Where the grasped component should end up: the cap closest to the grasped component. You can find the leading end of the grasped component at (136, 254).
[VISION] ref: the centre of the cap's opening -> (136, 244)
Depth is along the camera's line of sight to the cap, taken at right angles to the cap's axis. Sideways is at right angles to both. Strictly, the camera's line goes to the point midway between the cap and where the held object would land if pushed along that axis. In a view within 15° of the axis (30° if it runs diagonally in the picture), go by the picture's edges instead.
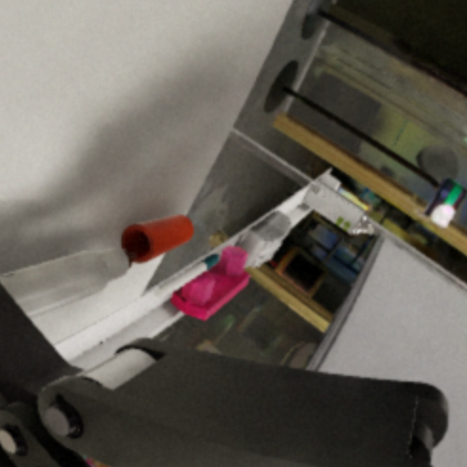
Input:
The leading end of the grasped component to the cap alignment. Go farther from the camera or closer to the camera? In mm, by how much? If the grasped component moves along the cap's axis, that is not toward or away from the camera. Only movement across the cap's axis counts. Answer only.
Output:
Farther, 4.3 mm
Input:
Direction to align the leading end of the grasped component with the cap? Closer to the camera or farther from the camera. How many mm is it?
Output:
Farther, 4.3 mm
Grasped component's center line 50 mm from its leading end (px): (41, 289)
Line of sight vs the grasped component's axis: 38 deg
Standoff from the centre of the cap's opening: 8.2 mm
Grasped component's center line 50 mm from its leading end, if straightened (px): (42, 287)
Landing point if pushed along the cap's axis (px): (148, 250)
